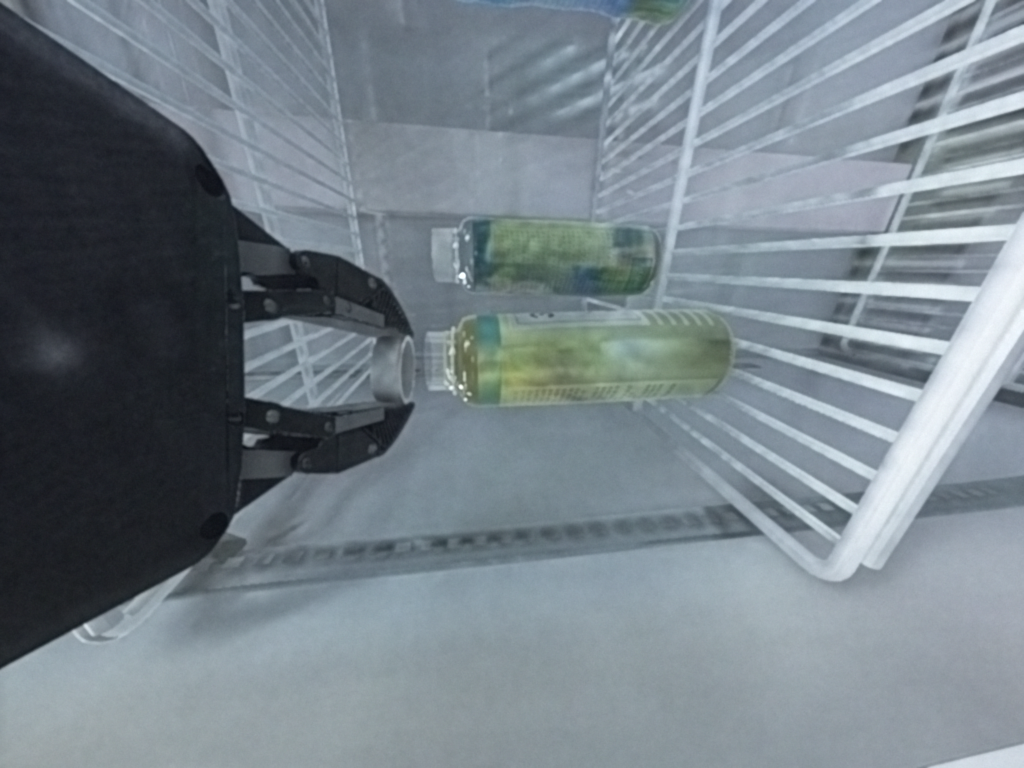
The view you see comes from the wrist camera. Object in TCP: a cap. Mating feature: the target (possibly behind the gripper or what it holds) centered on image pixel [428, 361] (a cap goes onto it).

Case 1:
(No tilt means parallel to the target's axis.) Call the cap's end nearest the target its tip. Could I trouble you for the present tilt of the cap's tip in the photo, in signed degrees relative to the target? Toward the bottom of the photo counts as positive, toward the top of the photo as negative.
+3°

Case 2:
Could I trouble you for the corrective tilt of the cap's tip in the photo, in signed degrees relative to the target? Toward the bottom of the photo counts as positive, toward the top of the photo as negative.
-3°

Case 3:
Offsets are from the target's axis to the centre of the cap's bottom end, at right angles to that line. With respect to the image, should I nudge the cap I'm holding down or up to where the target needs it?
up

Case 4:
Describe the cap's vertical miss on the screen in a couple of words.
Too far down

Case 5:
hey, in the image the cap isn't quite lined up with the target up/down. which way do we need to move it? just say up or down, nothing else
up
